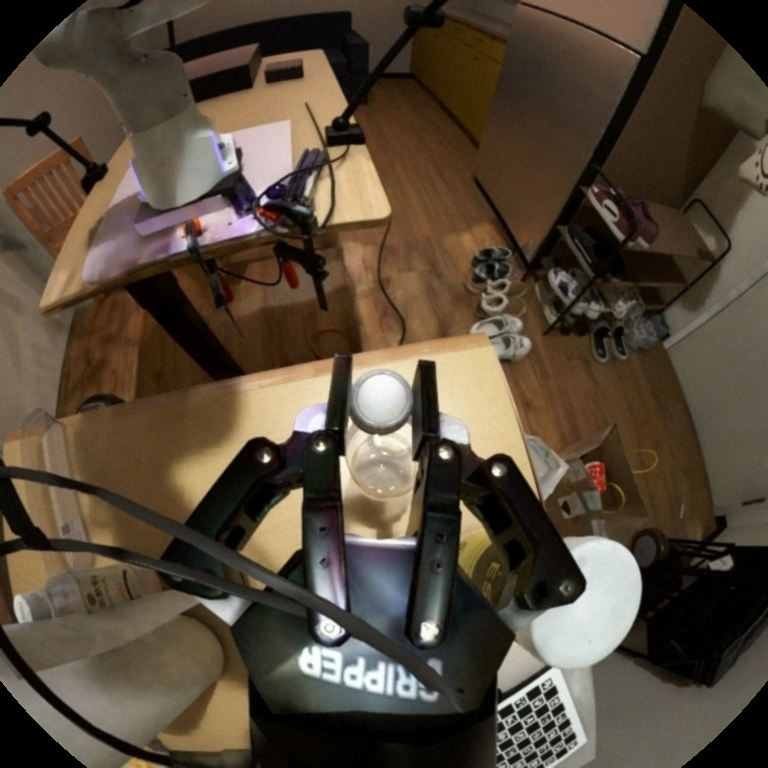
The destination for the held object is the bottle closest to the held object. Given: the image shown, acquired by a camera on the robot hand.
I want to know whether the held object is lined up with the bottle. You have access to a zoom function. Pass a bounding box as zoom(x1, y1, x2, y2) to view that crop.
zoom(300, 360, 450, 510)
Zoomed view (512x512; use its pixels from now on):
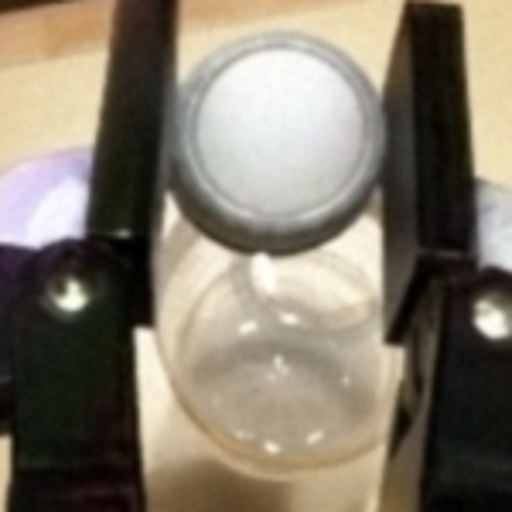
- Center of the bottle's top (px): (328, 245)
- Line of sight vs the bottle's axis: 13°
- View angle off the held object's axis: 10°
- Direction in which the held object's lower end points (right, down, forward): [-0.07, 0.21, 0.97]
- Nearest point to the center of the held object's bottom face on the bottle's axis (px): (350, 186)
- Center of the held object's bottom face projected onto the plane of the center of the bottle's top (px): (266, 212)
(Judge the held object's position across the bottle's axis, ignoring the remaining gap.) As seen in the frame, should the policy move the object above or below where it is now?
Below
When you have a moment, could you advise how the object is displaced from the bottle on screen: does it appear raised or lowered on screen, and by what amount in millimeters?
Raised, 5.4 mm
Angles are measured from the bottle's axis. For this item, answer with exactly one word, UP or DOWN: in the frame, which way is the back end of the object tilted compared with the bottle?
DOWN
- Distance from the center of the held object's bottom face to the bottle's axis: 11.4 mm
